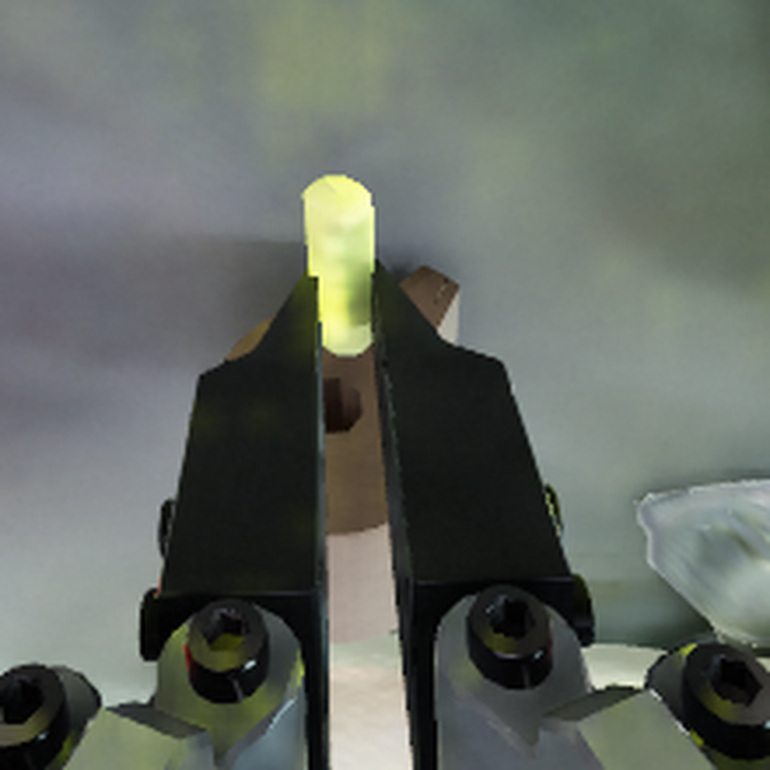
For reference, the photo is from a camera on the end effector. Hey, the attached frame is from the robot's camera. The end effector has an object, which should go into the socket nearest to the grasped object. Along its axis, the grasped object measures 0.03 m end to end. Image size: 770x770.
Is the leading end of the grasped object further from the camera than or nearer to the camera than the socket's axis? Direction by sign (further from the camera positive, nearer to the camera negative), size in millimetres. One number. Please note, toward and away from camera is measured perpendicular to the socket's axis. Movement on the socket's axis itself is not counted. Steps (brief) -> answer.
Leading end at [346, 336], socket at [332, 405]
Gap along the axis ≈ 26.6 mm
Pushed straight in, it lands at [350, 437]
Its miss has a component of 32.4 px nearer to the camera
Scale that way ≈ 5.85 px/mm
Offset = 32.4 / 5.85 = 5.5 mm
Answer: -5.5
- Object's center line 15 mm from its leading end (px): [342, 268]
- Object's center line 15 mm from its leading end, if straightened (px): [343, 269]
